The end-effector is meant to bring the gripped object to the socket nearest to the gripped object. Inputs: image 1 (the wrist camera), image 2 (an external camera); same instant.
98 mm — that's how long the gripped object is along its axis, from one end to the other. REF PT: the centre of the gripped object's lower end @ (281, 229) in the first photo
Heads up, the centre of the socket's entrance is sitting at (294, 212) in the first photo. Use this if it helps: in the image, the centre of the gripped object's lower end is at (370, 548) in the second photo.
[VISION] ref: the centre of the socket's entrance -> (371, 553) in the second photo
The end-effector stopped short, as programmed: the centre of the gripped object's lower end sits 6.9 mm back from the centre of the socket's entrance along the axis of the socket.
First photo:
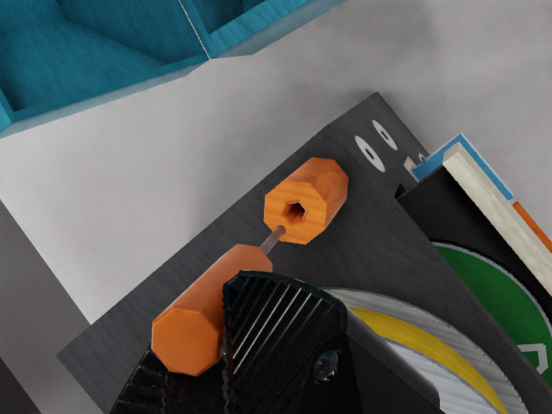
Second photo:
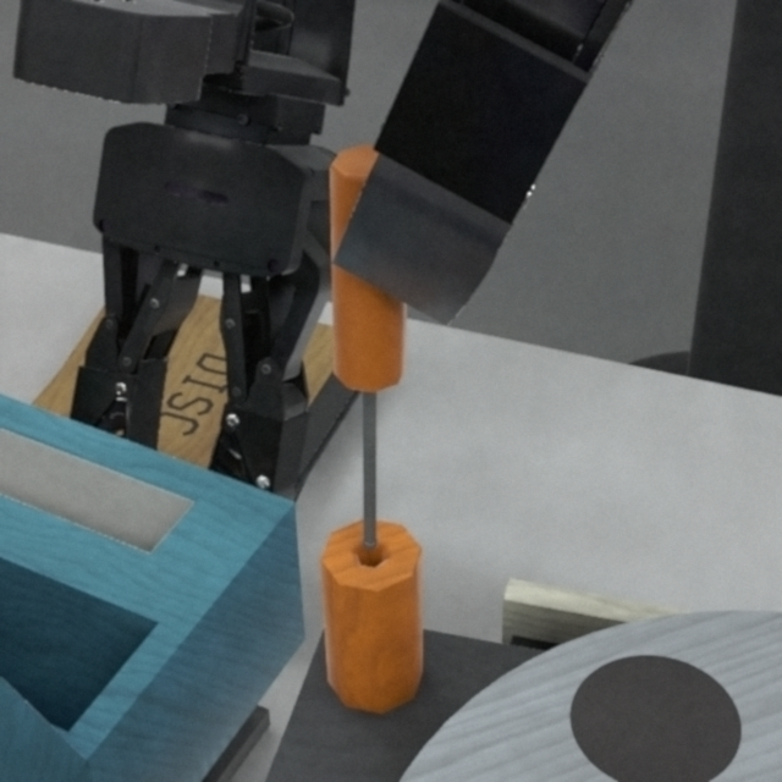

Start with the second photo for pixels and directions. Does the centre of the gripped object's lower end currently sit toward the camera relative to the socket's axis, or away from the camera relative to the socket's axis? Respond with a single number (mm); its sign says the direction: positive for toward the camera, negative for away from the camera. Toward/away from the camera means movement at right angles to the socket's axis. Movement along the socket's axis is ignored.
+5
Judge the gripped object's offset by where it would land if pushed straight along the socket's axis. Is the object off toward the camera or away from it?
toward
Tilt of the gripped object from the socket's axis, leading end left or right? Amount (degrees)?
Left, 2°
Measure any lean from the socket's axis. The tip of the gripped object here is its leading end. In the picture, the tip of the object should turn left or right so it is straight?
right
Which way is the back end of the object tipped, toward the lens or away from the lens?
Away from the lens
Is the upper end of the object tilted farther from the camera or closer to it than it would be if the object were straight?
farther
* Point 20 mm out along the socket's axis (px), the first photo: (279, 228)
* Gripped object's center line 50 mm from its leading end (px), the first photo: (245, 271)
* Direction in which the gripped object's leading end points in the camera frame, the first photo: [0.20, -0.19, 0.96]
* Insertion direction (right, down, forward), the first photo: [0.27, -0.25, 0.93]
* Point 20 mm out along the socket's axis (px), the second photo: (368, 491)
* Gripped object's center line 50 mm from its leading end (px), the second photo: (369, 366)
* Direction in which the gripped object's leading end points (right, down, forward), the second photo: [-0.01, 0.81, 0.58]
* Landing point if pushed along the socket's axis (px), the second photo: (370, 569)
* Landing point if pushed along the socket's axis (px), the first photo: (286, 223)
